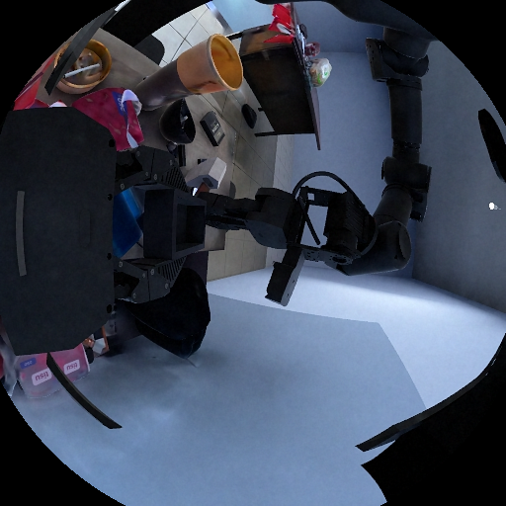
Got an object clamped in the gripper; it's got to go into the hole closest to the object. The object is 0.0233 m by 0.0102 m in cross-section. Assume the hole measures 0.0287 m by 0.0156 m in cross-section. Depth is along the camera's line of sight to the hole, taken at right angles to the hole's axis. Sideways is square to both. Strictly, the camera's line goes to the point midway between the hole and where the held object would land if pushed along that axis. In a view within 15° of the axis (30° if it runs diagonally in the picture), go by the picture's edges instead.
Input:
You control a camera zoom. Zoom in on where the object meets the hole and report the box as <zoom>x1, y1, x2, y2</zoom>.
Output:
<zoom>150, 130, 250, 230</zoom>
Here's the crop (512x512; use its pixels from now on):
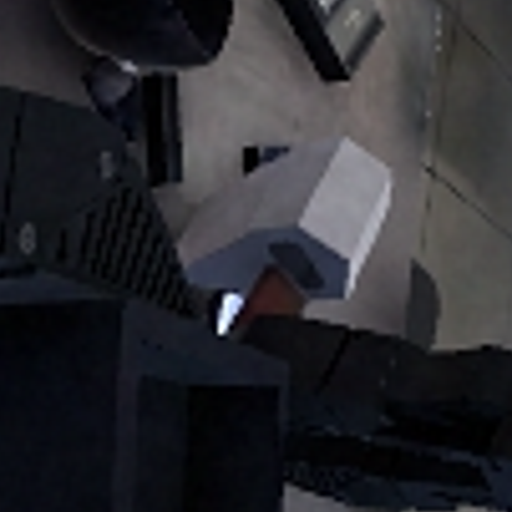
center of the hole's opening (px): (296, 266)
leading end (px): (289, 280)
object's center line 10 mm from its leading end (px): (277, 300)
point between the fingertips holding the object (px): (216, 405)
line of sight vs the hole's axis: 55 degrees
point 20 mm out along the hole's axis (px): (277, 305)
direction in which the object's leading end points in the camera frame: [0.35, -0.89, 0.28]
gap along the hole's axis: 7.7 mm
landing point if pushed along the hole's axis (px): (296, 266)
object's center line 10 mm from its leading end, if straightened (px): (279, 300)

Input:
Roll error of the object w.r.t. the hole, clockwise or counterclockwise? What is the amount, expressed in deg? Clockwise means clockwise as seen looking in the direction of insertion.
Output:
Unclear from this view: probably between 9 degrees clockwise and 26 degrees counterclockwise. A closer look or another angle would help.

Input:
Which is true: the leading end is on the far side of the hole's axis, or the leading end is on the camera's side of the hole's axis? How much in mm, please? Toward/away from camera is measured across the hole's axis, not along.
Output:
Can't tell exactly from this view: probably between 10.0 mm to the camera's side and 4.0 mm to the far side. A closer look or another angle would help.

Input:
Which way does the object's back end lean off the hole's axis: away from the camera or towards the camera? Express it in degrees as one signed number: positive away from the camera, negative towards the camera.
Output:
+5

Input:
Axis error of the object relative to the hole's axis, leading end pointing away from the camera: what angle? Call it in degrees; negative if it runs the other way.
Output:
-5
